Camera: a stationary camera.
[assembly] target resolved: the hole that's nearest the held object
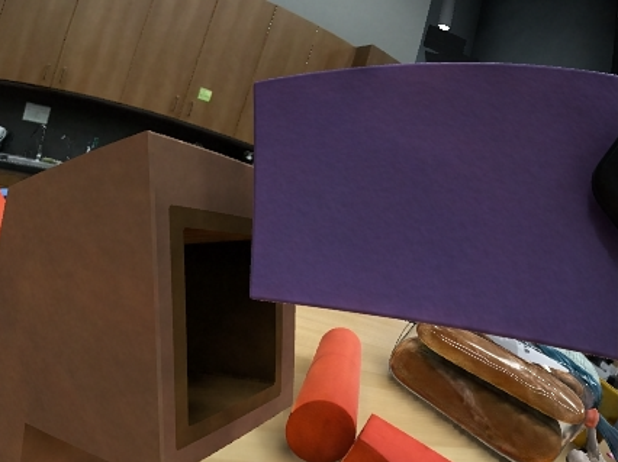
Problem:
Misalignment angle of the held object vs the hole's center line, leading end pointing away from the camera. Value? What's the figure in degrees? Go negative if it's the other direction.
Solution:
-1

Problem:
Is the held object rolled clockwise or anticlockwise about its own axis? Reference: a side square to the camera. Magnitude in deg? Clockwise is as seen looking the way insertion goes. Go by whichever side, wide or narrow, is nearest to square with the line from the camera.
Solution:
clockwise, 9°
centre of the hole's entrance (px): (238, 320)
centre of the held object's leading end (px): (294, 201)
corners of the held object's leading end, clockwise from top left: (250, 80), (323, 138), (319, 292), (246, 299)
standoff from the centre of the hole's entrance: 15 mm
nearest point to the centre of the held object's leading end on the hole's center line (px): (299, 324)
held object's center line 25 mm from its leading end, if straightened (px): (418, 195)
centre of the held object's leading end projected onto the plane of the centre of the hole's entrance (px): (232, 208)
